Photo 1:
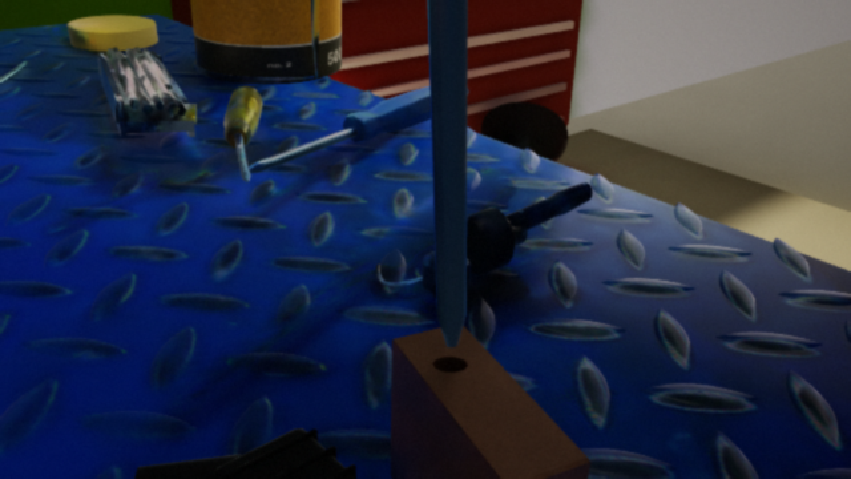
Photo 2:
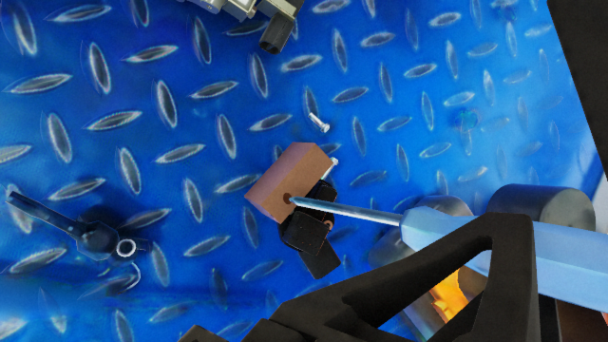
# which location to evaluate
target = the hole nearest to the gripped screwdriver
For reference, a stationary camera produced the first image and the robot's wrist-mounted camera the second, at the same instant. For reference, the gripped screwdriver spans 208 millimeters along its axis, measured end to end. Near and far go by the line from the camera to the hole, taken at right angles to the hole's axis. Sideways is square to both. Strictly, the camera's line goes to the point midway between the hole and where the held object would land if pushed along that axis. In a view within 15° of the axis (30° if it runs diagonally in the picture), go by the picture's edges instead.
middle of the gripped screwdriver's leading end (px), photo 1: (452, 344)
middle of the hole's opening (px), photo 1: (450, 364)
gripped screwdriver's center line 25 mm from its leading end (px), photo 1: (448, 251)
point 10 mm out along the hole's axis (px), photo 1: (452, 324)
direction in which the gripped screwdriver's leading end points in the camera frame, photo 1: [0.05, 0.79, 0.61]
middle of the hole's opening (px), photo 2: (287, 198)
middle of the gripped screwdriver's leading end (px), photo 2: (290, 199)
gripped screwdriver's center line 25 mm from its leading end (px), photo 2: (314, 205)
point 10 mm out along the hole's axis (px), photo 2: (293, 200)
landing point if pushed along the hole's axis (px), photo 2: (287, 198)
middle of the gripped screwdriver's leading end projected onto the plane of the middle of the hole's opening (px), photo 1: (451, 364)
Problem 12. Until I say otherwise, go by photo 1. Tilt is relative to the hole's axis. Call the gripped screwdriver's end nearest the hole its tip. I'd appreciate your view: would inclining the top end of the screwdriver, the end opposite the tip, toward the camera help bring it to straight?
No
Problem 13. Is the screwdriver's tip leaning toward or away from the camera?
It's leaning away from the camera.
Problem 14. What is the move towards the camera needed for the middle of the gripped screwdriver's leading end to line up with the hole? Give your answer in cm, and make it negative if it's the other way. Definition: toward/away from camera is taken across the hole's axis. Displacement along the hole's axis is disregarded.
0.00
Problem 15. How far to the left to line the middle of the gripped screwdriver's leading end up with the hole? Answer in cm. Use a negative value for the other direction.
0.02
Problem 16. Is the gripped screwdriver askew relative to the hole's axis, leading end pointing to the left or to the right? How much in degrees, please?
right, 4°
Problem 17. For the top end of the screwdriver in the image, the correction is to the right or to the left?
right
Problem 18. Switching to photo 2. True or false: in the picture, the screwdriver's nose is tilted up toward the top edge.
False
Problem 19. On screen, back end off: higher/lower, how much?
Higher, 4°
